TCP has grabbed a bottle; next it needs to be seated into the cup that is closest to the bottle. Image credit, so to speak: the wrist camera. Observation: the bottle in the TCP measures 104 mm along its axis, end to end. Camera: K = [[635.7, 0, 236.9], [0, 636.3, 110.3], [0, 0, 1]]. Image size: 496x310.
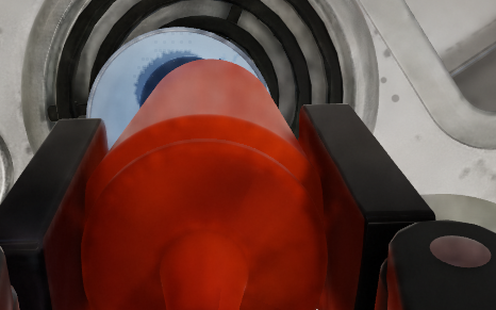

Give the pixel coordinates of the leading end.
[210, 123]
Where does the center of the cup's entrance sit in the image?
[180, 121]
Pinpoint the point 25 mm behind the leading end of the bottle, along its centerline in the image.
[209, 146]
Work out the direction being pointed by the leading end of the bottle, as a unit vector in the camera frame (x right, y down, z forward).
[-0.03, -0.17, 0.98]
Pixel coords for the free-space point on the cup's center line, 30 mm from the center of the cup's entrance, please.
[172, 138]
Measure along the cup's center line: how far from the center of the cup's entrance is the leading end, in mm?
Hard to tell from nearly end-on: about 0 to 16 mm. A side view would help.
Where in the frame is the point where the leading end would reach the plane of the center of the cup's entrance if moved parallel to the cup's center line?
[210, 122]
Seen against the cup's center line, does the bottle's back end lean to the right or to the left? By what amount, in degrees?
0°
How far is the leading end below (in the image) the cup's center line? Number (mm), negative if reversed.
0.3
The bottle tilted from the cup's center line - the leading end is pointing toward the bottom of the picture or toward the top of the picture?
Up
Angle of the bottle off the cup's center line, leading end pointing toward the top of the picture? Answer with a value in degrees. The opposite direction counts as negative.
4
